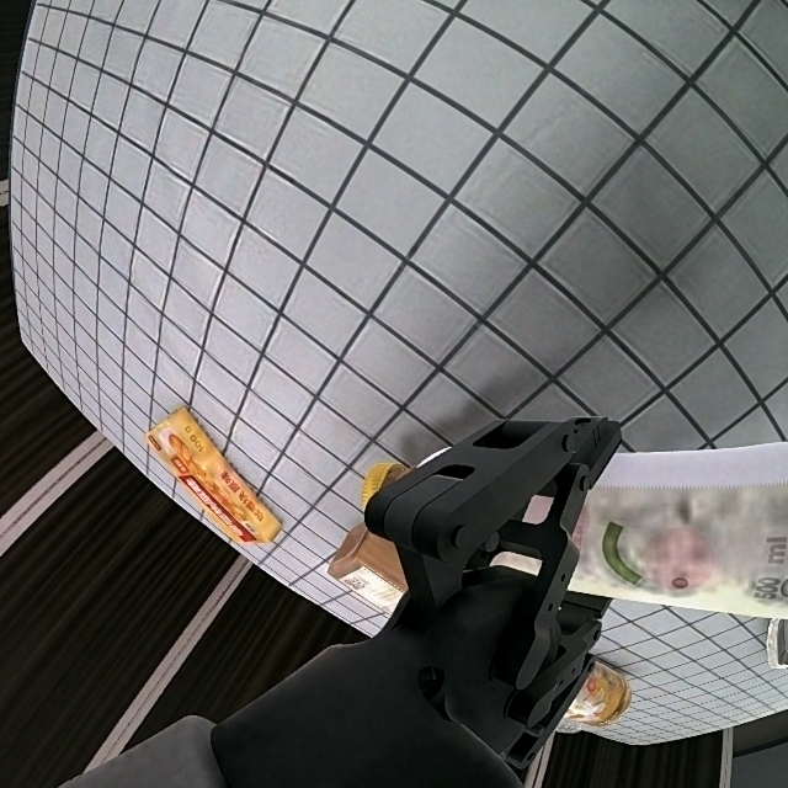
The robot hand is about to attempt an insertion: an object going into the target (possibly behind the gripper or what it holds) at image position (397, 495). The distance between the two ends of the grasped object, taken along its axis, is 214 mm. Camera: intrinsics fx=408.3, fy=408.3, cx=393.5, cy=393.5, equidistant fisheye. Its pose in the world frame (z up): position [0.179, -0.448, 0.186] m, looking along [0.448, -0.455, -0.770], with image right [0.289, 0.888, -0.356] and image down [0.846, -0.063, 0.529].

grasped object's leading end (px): [398, 498]
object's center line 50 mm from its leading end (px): [471, 509]
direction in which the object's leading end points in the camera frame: [-0.71, 0.06, 0.70]
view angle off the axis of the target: 63°
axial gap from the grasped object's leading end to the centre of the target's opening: 6.7 mm
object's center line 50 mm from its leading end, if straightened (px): [484, 502]
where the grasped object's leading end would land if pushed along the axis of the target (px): [388, 497]
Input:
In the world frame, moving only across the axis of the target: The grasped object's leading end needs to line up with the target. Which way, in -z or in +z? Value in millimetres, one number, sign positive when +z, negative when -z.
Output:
-9.0
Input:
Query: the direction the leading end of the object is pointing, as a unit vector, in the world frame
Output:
[0.16, -0.95, -0.26]
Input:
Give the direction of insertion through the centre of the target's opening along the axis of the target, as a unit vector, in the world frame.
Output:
[0.00, -1.00, 0.00]
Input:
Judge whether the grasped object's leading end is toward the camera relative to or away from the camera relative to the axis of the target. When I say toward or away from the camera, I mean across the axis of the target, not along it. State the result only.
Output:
toward
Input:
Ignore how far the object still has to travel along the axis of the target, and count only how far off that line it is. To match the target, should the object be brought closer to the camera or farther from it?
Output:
Farther
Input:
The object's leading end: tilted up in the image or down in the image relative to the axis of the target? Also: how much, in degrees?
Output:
up, 4°
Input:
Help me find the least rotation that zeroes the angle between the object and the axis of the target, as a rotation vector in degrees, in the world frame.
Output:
[-15, 0, -9]
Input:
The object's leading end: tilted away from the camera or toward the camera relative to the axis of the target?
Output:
away
